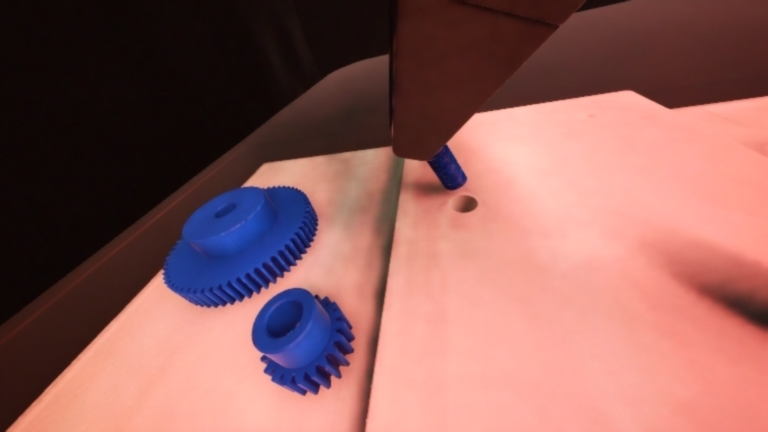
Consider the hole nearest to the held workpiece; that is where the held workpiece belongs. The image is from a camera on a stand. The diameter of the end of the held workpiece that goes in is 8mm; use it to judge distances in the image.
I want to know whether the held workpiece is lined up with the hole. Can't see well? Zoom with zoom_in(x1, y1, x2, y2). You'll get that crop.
zoom_in(400, 130, 510, 240)
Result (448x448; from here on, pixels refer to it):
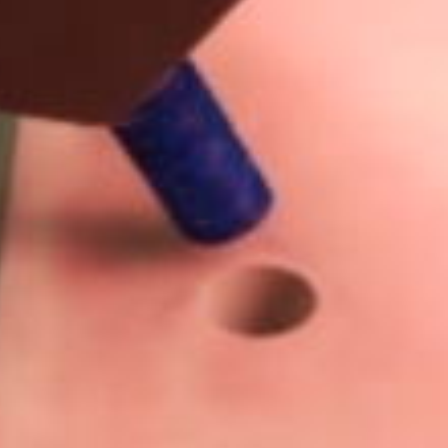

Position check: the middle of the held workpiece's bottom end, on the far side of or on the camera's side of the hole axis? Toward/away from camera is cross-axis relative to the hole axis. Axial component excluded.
Far side

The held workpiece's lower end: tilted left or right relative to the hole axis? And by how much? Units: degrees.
Right, 24 deg

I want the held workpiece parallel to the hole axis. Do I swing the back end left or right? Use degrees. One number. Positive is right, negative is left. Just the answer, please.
24

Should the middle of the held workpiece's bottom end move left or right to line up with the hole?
Right

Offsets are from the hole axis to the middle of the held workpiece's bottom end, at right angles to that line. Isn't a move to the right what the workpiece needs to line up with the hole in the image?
Yes

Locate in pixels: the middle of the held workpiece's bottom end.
(227, 214)

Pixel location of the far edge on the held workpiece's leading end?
(226, 183)

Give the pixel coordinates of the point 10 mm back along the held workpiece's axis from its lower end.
(172, 130)

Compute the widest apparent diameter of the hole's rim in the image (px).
113 px

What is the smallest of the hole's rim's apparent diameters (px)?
70 px

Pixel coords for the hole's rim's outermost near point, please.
(257, 335)

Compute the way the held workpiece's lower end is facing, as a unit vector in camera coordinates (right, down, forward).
[0.60, 0.60, 0.53]

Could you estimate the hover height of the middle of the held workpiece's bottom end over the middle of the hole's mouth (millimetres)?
4 mm

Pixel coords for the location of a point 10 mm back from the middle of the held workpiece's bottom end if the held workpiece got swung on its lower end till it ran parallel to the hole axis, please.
(226, 110)

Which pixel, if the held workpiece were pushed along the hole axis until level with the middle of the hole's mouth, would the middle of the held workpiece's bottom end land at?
(227, 247)
